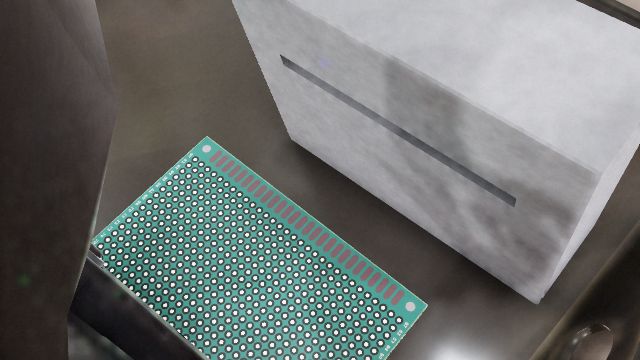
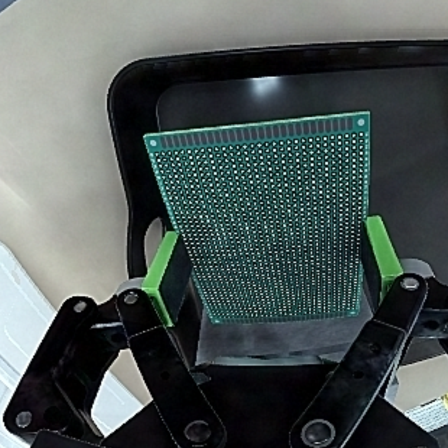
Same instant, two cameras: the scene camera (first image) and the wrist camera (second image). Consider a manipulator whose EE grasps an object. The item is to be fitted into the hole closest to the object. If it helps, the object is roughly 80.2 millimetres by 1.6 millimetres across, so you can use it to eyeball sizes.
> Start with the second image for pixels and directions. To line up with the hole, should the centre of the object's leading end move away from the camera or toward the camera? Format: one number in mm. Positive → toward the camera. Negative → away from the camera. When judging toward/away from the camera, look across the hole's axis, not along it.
-0.3
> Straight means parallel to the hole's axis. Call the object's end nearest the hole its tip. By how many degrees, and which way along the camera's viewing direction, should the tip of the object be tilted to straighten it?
8° toward the camera
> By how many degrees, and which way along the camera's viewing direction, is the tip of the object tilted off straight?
8° away from the camera
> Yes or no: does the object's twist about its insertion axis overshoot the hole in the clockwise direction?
Yes
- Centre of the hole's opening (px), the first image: (388, 124)
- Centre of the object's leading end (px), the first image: (309, 215)
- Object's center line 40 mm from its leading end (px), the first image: (206, 323)
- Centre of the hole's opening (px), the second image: (289, 355)
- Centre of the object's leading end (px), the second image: (284, 321)
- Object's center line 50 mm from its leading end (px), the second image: (275, 263)
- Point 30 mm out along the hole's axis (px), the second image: (285, 326)
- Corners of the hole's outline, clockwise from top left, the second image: (221, 357), (356, 340), (358, 347), (220, 365)
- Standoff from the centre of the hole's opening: 35.3 mm
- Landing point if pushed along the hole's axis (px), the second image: (289, 356)
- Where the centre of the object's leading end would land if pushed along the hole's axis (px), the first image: (387, 124)
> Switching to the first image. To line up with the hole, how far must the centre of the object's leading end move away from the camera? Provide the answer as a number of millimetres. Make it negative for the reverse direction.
0.2
